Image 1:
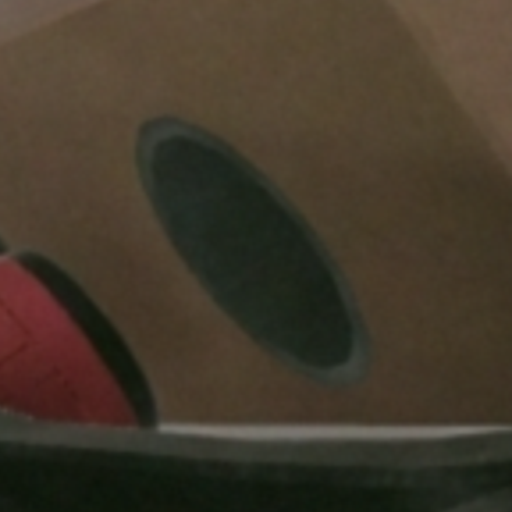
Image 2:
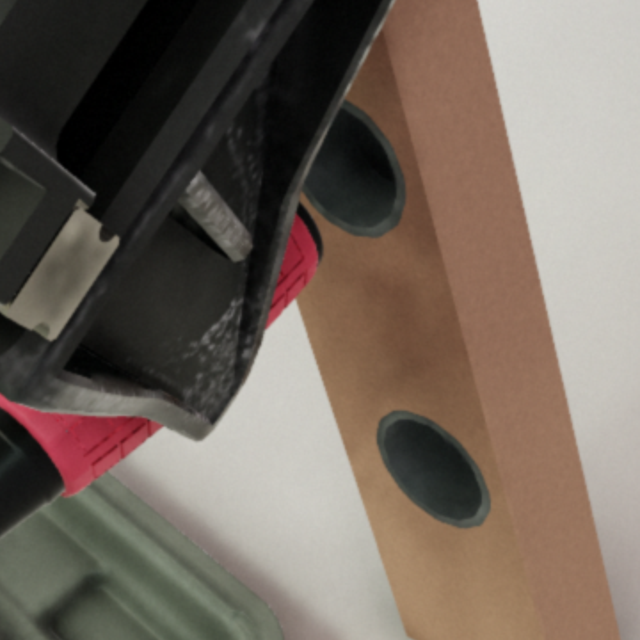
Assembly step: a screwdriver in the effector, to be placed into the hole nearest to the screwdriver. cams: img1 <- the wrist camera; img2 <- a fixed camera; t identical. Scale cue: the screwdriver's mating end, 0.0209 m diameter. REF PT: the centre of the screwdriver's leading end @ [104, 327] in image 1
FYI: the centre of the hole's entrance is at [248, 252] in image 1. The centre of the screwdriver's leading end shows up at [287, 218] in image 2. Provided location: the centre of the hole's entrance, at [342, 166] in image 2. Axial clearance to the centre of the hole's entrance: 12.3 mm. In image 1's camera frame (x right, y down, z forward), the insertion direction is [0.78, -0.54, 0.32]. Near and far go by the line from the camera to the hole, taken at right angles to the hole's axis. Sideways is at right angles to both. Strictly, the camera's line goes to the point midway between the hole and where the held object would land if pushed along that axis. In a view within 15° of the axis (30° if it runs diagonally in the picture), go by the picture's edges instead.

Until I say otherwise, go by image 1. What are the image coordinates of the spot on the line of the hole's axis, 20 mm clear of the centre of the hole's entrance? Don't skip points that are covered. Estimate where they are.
[59, 405]
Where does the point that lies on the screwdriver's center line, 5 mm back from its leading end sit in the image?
[54, 364]
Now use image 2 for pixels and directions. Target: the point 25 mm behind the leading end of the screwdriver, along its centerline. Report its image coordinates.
[178, 314]
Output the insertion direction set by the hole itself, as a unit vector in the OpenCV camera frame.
[0.72, -0.50, 0.48]
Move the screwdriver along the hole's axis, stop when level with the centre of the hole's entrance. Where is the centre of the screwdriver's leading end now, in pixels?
[339, 183]
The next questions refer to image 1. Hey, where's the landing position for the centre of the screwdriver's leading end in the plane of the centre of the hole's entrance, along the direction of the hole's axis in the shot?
[218, 235]
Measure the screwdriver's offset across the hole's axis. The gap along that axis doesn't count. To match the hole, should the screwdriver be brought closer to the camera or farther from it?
Closer
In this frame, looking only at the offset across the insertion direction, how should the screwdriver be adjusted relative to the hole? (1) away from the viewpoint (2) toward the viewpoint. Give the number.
2
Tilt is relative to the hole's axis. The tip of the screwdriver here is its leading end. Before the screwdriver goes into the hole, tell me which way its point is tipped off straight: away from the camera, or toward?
Toward
